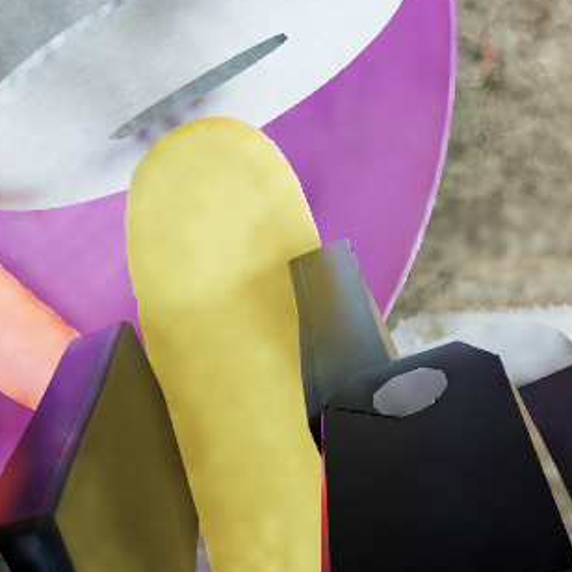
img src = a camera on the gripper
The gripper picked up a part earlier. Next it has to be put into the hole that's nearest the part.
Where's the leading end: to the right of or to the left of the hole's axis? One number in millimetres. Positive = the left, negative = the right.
3.0

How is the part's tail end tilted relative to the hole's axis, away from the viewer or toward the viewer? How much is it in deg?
Toward, 1°

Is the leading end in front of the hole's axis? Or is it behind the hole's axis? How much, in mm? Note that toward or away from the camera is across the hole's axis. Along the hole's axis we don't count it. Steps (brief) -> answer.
Leading end at (187, 122), hole at (198, 87)
Gap along the axis ≈ 1.3 mm
Pushed straight in, it lands at (182, 113)
Its miss has a component of 15.7 px away from the viewer
Scale that way ≈ 2.74 px/mm
Offset = 15.7 / 2.74 = 5.7 mm
Final answer: Behind, 5.7 mm
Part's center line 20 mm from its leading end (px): (233, 284)
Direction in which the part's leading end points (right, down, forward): [-0.29, -0.89, 0.36]
